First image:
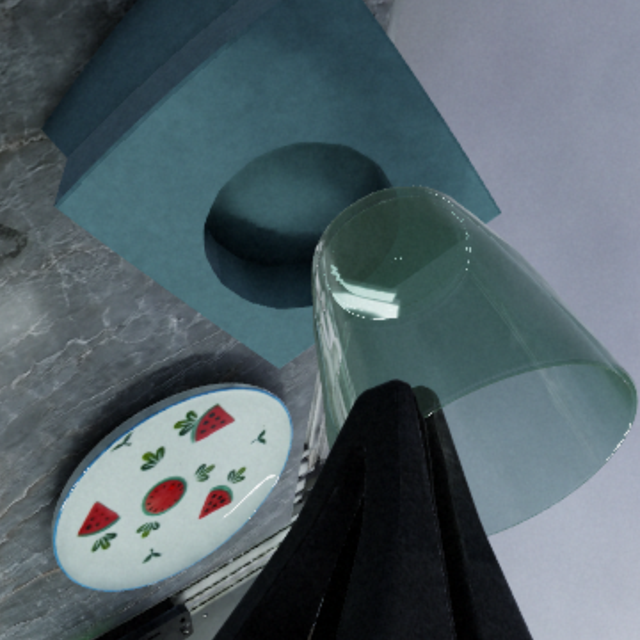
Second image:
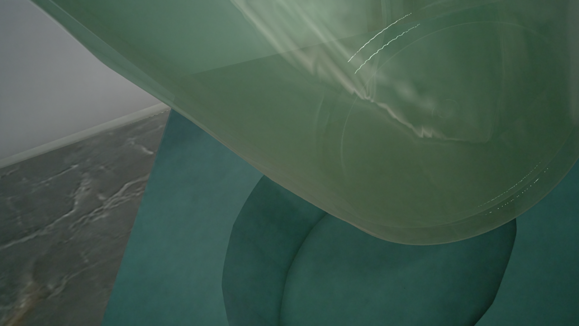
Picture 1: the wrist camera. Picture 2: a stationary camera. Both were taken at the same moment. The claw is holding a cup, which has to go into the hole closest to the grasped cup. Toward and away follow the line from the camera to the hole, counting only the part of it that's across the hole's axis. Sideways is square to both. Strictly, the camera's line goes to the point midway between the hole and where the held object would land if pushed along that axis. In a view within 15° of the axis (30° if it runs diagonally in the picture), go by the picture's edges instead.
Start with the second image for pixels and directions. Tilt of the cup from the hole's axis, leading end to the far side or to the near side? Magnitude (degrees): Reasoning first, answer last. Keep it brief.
Leading end at [449, 118]
30 mm back along its center line: [389, 25]
If it were straight, that would be at [391, 23]
The difference has a component of 0.4 px to the near side
At about 3.62 px/mm, that's 0.4 / 3.62 = 0.1 mm
Its tail end leans asin(0.1 / 30) = 0° that way
Answer: 0°

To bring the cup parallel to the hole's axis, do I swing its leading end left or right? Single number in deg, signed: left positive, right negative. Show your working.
Leading end at [449, 118]
30 mm back along its center line: [389, 25]
If it were straight, that would be at [391, 23]
The difference has a component of 3.4 px left
At about 5.64 px/mm, that's 3.4 / 5.64 = 0.6 mm
Its tail end leans asin(0.6 / 30) = 1° that way, so its leading end points right
Answer: 1

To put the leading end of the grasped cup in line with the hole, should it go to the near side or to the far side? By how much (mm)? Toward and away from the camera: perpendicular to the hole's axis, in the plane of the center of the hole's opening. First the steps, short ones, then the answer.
The second image: leading end at [449, 118], hole at [356, 236]
The first image: leading end at [393, 256], hole at [304, 232]
Let g be the gap along the axis, d the offset away from the second image's camera, and s the offset to the right in the second image
s ≈ 30.8 mm
In the second image it looks 4.8 mm out along the axis: 0.63 g + 0.77 d - 0.11 s = 4.8
In the first image it looks 18.5 mm out along the axis: 0.59 g - 0.68 d + 0.43 s = 18.5
Solving: g = 10.9 mm, d = 1.7 mm
Answer: 1.7 mm to the near side
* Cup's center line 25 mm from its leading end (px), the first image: [416, 301]
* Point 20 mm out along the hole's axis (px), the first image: [317, 267]
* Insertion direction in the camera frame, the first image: [-0.29, -0.69, 0.66]
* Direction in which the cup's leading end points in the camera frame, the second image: [0.51, 0.52, 0.69]
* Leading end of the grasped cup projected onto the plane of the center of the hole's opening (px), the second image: [466, 146]
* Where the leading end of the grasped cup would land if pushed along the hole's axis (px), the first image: [384, 238]

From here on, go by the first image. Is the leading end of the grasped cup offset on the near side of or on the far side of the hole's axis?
Far side

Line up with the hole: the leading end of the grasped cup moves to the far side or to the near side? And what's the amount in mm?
17.7 mm to the near side
